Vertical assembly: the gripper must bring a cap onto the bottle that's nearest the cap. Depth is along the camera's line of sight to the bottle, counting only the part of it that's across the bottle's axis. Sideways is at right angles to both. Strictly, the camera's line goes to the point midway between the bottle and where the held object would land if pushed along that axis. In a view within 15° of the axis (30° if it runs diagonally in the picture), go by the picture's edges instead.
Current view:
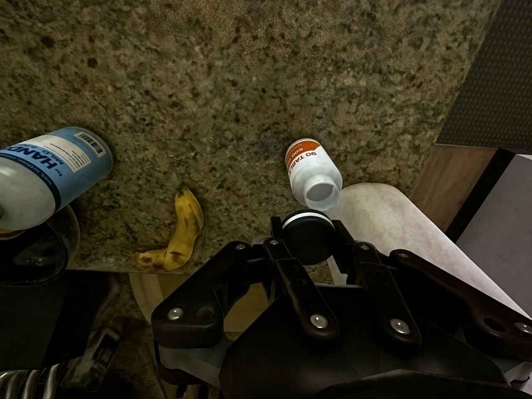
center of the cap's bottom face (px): [305, 231]
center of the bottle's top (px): [322, 197]
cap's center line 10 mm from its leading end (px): [308, 240]
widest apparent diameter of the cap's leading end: 55 px
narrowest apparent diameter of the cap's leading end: 44 px
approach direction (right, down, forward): [-0.01, -0.52, 0.85]
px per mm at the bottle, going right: 1.1
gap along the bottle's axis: 47.9 mm
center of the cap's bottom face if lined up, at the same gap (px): [336, 231]
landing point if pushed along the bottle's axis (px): [297, 198]
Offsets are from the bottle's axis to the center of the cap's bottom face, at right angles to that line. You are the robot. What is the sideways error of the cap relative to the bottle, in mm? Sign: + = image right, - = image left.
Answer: -21.3 mm
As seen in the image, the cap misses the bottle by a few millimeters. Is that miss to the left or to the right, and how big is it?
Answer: To the left, 21.3 mm
